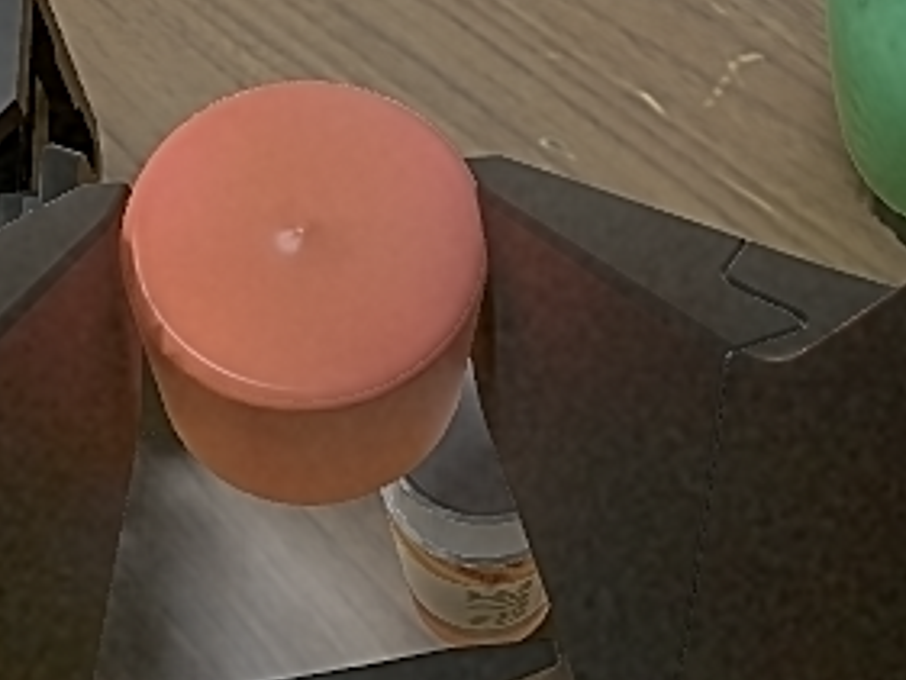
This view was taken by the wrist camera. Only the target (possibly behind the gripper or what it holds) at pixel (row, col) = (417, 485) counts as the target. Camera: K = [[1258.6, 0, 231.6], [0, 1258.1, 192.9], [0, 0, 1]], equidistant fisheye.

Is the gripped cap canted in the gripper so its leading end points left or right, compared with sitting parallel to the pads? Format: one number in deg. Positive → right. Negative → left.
1
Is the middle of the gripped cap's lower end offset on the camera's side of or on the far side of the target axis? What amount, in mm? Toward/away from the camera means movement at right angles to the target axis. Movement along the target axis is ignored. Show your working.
Leading end at (311, 358), target at (485, 417)
Gap along the axis ≈ 30.3 mm
Pushed straight on, it lands at (345, 455)
Its miss has a component of 13.4 px towards the camera
Scale that way ≈ 8.52 px/mm
Offset = 13.4 / 8.52 = 1.6 mm
=> camera's side, 1.6 mm
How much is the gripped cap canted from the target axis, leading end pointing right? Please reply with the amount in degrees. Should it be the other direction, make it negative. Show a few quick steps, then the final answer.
Leading end at (311, 358)
20 mm back along its center line: (305, 258)
If it were straight, that would be at (277, 263)
The difference has a component of 28.9 px right
At about 13.32 px/mm, that's 28.9 / 13.32 = 2.2 mm
Its back end leans asin(2.2 / 20) = 6° that way, so its leading end points left
=> -6
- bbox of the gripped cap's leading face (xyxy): [158, 224, 463, 505]
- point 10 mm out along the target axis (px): (485, 387)
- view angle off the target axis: 18°
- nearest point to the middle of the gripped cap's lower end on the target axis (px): (485, 311)
